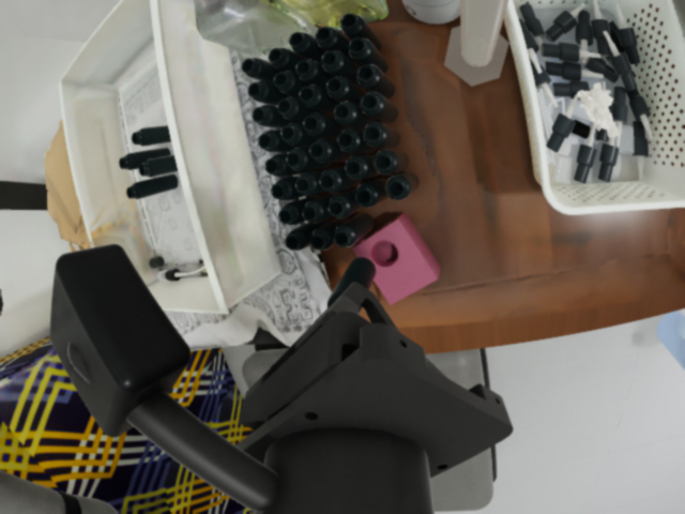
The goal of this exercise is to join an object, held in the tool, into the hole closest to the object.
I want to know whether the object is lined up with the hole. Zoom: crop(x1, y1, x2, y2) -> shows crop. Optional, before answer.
crop(320, 190, 430, 300)
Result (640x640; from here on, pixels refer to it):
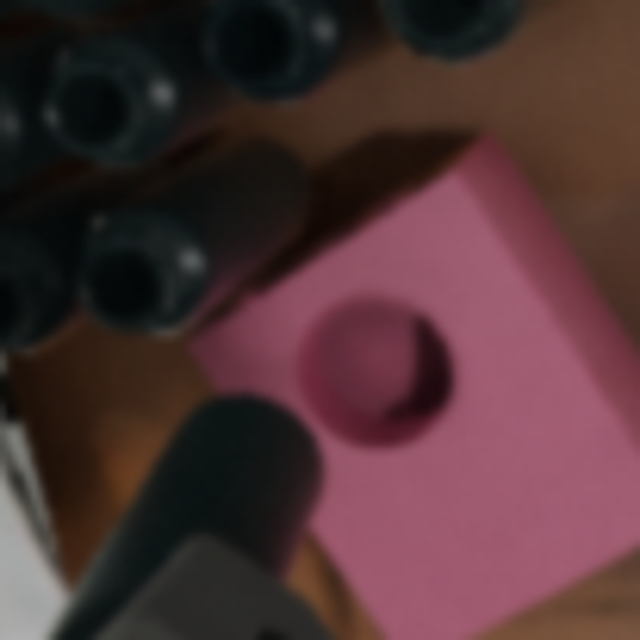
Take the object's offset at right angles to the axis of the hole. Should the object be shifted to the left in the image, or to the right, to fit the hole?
It should be shifted to the right.
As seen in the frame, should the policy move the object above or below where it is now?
Below
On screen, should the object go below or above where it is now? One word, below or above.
below
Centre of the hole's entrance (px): (374, 372)
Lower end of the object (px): (247, 466)
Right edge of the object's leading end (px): (327, 472)
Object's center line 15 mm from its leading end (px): (221, 517)
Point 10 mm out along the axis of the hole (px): (358, 393)
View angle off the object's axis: 25°
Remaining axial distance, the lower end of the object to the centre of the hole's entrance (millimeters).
Hard to tell at this size: roughly 30 to 59 mm. A closer look would help.
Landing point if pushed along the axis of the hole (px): (350, 347)
